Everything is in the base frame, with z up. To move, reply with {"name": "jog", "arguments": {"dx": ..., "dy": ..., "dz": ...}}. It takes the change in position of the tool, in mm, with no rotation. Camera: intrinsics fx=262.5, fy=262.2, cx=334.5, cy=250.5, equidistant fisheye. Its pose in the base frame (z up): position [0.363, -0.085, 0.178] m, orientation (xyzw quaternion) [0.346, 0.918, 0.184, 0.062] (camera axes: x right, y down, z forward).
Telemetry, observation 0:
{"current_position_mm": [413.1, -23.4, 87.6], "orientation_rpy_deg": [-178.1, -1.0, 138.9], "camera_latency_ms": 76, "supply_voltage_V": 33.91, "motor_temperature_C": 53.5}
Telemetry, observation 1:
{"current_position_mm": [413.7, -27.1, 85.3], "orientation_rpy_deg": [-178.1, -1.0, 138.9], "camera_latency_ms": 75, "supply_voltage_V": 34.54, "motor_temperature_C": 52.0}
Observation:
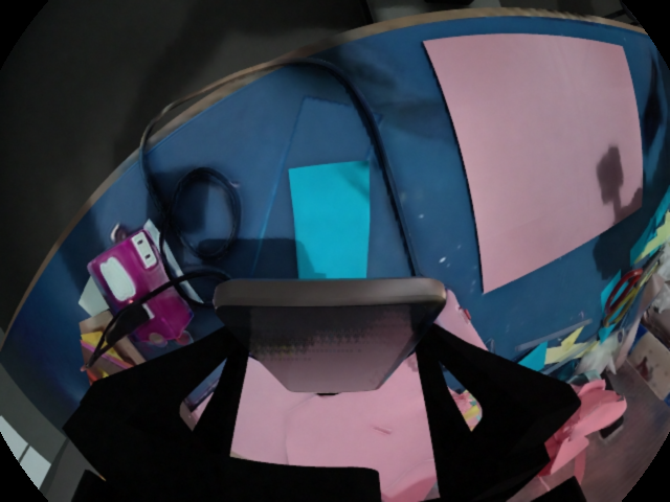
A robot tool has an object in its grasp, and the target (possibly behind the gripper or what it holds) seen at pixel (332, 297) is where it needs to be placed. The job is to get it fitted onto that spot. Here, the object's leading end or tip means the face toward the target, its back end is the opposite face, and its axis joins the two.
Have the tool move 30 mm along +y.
{"name": "jog", "arguments": {"dx": 0.0, "dy": 30.0, "dz": 0.0}}
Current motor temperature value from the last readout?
52.0 C
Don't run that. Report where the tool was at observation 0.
[413.1, -23.4, 87.6]
